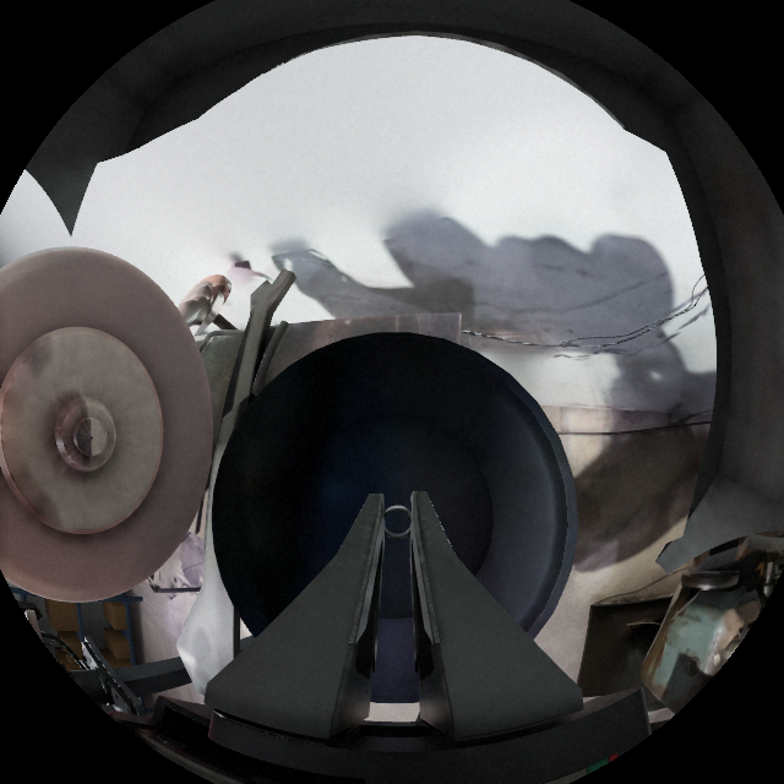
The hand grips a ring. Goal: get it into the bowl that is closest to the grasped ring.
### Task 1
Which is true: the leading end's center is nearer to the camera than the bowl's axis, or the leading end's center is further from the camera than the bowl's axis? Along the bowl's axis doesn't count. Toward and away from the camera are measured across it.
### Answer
Nearer
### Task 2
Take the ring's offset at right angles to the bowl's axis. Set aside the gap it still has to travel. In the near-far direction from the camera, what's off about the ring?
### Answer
It's too near the camera.
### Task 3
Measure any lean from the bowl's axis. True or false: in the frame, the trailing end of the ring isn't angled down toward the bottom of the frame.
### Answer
False
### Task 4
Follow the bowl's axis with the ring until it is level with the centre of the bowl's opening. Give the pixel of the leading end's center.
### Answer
[408, 519]
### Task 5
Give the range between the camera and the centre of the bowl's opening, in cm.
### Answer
13.6 cm
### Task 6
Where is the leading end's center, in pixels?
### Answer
[397, 520]
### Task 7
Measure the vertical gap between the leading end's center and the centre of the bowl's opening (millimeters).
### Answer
17
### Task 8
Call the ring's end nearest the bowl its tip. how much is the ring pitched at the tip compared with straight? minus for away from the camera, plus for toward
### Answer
-15°
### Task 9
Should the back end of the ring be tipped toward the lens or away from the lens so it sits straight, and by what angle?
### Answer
Away from the lens, 15°
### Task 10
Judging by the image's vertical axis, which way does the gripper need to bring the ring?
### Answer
Up
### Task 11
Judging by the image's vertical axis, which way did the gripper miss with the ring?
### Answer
Down
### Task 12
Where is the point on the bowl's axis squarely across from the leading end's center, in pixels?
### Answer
[336, 518]
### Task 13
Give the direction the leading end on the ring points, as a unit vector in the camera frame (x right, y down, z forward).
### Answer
[0.02, 0.22, 0.98]
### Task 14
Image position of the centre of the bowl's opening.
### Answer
[354, 518]
